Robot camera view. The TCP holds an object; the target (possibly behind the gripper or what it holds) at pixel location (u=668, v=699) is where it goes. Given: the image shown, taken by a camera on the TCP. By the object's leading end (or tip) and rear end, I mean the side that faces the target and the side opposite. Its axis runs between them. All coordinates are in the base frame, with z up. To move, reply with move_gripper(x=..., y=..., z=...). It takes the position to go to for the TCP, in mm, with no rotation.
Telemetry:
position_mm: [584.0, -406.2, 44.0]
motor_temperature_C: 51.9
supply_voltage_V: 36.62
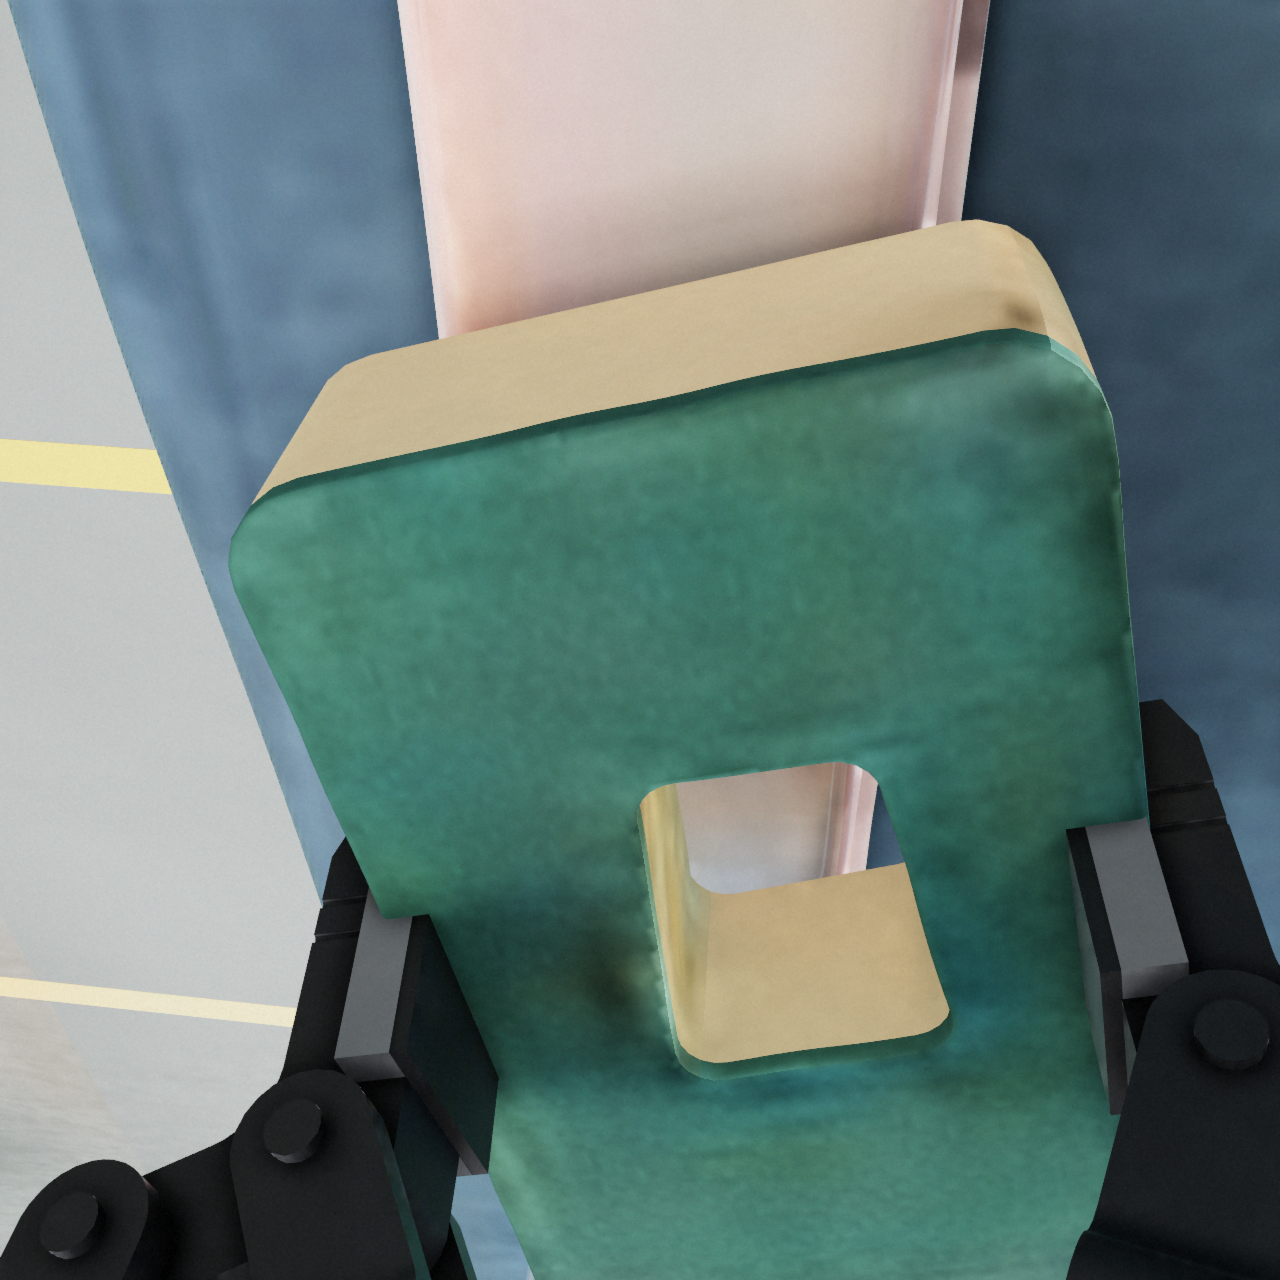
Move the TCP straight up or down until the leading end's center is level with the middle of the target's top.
move_gripper(x=584.0, y=-406.2, z=31.2)
